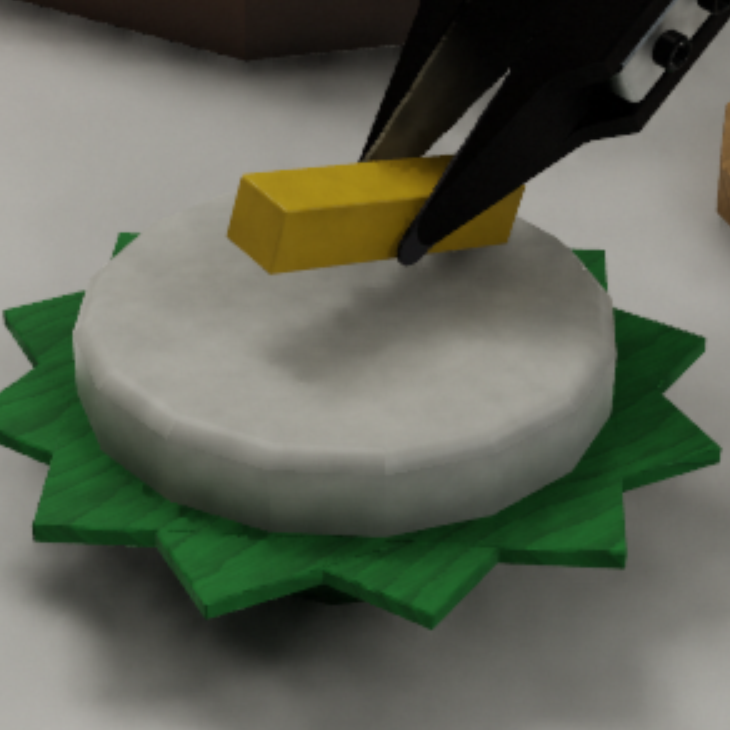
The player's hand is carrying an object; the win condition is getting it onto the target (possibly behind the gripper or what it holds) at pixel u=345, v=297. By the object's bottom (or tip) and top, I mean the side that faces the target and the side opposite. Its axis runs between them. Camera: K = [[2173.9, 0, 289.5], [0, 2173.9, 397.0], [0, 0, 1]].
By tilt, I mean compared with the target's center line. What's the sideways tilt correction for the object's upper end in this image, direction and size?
Left, 14°
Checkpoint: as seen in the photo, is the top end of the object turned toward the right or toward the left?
right
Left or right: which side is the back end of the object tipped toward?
Right
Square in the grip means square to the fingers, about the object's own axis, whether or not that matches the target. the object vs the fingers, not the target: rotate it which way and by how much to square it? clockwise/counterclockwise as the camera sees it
counterclockwise, 8°
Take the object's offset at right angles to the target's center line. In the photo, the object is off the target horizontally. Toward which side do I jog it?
The left side
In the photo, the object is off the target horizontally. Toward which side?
The right side
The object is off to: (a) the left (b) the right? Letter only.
b
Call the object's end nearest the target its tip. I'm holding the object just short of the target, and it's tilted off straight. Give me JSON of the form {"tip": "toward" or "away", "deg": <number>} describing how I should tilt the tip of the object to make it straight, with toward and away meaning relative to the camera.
{"tip": "away", "deg": 4}
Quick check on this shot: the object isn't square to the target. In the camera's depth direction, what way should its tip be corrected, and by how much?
Away from the camera, 4°
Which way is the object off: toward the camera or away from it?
Away from the camera, 1.4 mm.
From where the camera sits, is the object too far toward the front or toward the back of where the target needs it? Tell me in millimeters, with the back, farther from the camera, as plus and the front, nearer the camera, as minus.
+1.4 mm
